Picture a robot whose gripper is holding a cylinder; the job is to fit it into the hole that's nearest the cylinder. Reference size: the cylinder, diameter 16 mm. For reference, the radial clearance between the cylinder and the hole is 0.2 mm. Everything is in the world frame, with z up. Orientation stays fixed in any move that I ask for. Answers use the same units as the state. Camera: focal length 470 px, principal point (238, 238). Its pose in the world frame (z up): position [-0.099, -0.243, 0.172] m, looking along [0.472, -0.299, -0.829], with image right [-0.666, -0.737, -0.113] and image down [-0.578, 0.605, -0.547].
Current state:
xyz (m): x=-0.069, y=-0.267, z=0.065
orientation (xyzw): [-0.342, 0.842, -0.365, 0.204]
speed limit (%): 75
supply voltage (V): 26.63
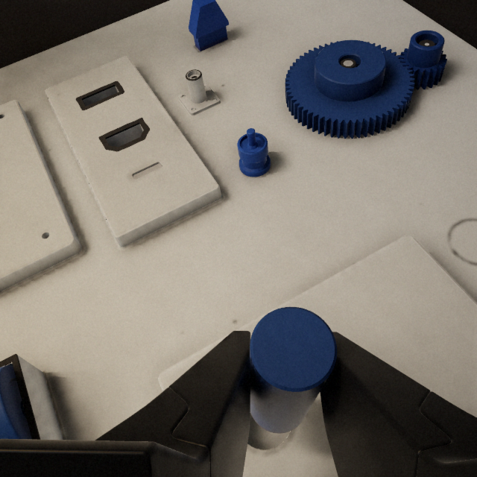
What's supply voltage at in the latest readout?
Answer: 26.63 V
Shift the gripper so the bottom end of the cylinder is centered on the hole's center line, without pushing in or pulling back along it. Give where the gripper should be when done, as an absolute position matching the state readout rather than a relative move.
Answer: x=-0.066, y=-0.263, z=0.065
